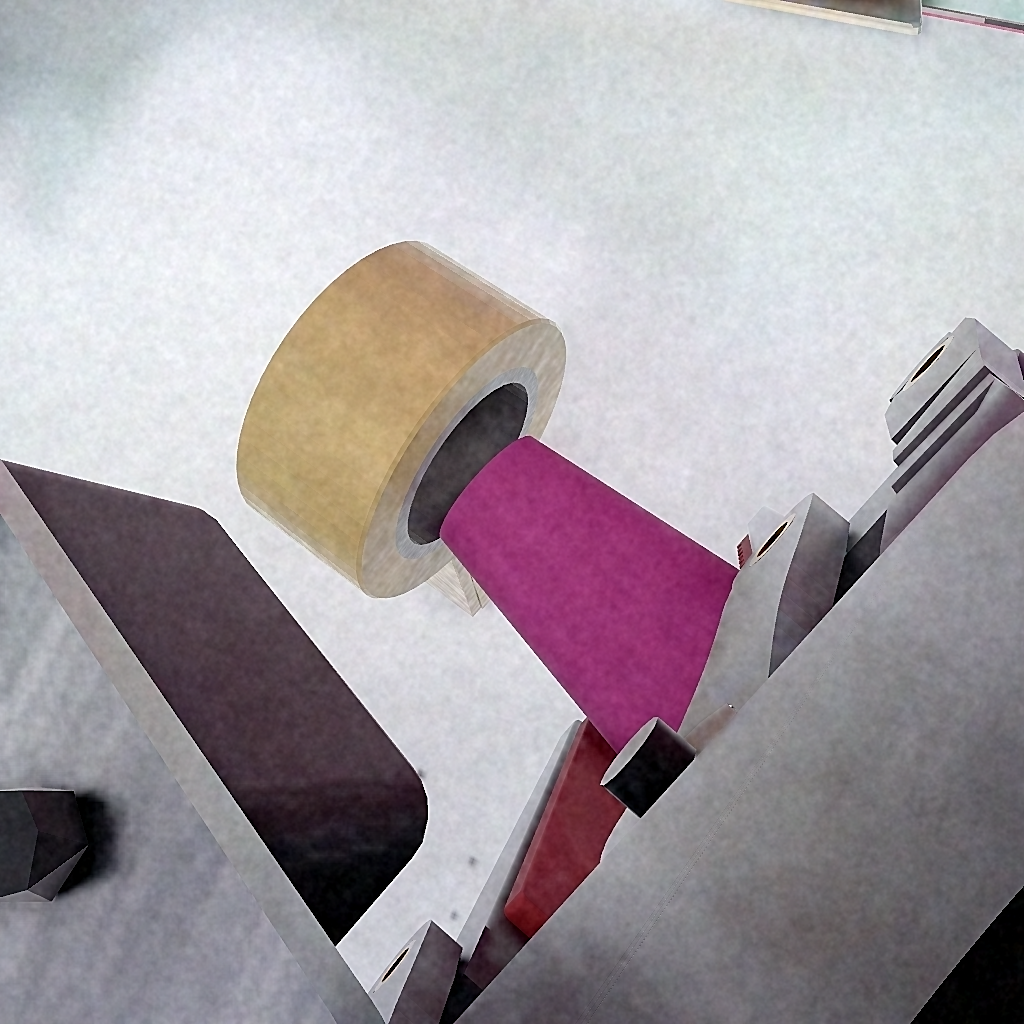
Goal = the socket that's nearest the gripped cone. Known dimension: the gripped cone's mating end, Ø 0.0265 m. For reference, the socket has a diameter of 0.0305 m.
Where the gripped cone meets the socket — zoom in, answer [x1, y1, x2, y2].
[280, 190, 820, 730]
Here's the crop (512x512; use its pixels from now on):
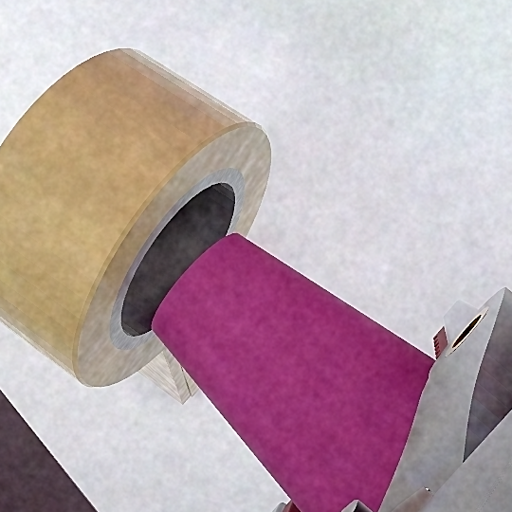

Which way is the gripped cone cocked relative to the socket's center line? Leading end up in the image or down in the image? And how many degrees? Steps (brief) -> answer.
Leading end at (196, 282)
30 mm back along its center line: (333, 403)
If it were straight, that would be at (345, 385)
The difference has a component of 21.2 px down in the image
At about 6.3 px/mm, that's 21.2 / 6.3 = 3.4 mm
Its tail end leans asin(3.4 / 30) = 7° that way, so its leading end points up in the image
So: up, 7°

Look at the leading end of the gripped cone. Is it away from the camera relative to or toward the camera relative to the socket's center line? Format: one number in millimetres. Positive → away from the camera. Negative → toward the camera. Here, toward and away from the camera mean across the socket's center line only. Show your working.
Leading end at (196, 282), socket at (179, 261)
Gap along the axis ≈ 5.1 mm
Pushed straight in, it lands at (172, 266)
Its miss has a component of 3.6 px toward the camera
Scale that way ≈ 2.0 px/mm
Offset = 3.6 / 2.0 = 1.8 mm
So: -1.8

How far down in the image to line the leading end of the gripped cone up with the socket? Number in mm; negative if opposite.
-1.5

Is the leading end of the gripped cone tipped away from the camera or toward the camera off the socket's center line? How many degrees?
toward, 4°

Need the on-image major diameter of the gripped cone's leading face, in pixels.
132 px

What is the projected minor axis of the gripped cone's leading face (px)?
31 px

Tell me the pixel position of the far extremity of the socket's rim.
(202, 277)

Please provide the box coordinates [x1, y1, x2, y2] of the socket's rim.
[120, 182, 234, 335]

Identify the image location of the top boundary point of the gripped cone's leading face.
(239, 232)

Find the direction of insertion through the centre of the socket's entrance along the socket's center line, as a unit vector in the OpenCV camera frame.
[-0.79, -0.55, 0.28]

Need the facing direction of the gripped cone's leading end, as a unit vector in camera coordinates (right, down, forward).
[-0.74, -0.65, 0.20]
